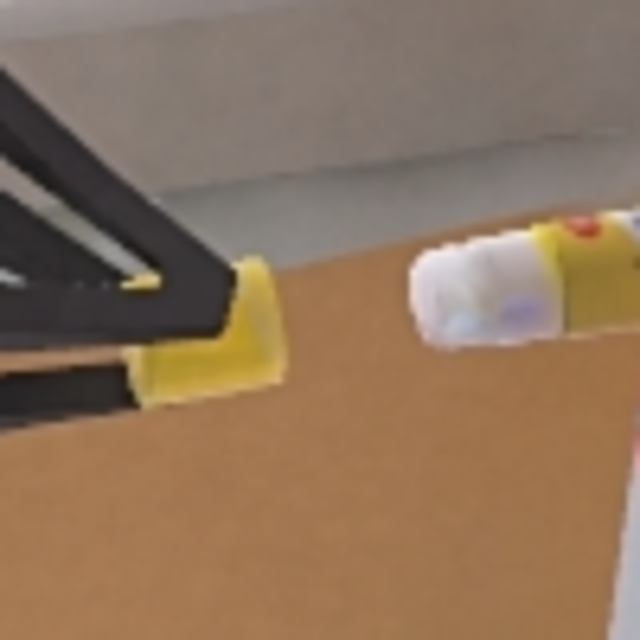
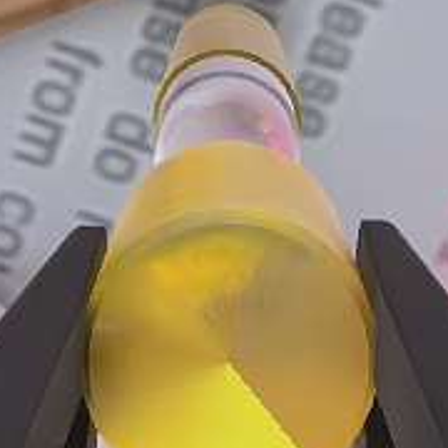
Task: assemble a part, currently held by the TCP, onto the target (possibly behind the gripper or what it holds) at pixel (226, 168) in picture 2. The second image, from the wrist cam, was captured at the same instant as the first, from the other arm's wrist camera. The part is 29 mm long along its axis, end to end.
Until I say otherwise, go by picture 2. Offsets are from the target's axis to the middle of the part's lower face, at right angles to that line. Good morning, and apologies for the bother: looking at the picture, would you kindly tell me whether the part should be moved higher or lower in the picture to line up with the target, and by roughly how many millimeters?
Higher, by 1.5 mm
